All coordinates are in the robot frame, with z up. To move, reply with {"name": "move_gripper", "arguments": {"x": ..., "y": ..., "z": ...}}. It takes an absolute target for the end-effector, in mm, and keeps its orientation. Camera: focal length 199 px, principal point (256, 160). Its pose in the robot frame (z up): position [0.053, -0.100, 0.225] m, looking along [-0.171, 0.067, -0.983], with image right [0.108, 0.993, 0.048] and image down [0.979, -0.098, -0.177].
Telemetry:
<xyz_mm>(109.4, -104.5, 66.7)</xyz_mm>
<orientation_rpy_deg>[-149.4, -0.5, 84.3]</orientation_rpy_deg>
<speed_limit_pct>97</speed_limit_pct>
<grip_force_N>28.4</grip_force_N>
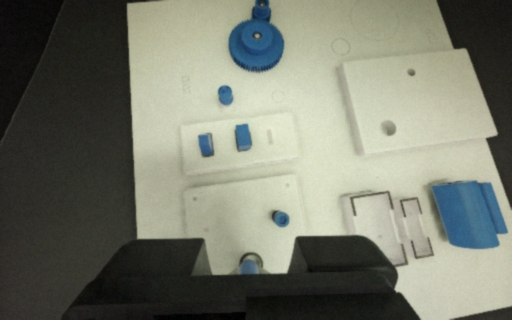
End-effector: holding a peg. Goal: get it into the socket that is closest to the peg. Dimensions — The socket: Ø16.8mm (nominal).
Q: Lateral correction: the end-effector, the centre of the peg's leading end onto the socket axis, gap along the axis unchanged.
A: {"name": "move_gripper", "arguments": {"x": 109.9, "y": -101.9, "z": 66.7}}
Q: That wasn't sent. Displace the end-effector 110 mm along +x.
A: {"name": "move_gripper", "arguments": {"x": 219.4, "y": -104.5, "z": 66.7}}
